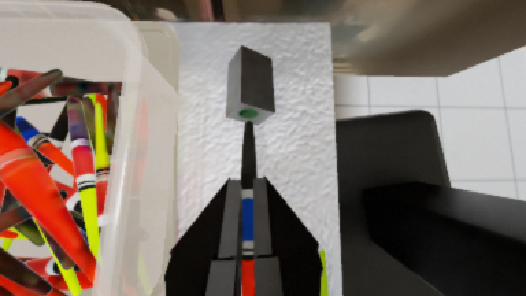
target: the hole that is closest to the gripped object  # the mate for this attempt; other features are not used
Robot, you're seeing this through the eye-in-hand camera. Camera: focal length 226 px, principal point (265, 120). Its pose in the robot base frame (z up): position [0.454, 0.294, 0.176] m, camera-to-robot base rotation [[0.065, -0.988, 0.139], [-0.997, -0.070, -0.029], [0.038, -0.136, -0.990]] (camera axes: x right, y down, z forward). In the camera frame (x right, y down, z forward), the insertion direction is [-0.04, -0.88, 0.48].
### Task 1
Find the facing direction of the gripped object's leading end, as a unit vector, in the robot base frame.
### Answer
[0.93, 0.08, -0.35]

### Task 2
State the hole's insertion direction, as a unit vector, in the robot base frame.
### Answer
[0.93, 0.09, -0.35]

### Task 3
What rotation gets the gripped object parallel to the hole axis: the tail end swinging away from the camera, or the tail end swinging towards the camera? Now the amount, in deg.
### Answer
0 degrees

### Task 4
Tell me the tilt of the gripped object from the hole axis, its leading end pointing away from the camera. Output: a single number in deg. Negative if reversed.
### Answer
0

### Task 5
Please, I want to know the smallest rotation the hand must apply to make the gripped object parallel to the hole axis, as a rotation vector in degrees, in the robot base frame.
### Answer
[0, 0, 0]

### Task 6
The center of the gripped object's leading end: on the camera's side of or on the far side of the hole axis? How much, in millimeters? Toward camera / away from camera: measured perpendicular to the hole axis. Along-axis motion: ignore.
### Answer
2.9 mm to the far side

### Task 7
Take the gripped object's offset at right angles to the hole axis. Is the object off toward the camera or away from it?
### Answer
away
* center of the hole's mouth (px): (248, 113)
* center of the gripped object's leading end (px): (249, 121)
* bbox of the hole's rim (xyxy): [239, 109, 256, 117]
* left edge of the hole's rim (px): (239, 113)
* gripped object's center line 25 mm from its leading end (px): (249, 160)
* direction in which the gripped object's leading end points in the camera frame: [-0.04, -0.88, 0.47]
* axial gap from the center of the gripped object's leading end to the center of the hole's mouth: 4.3 mm
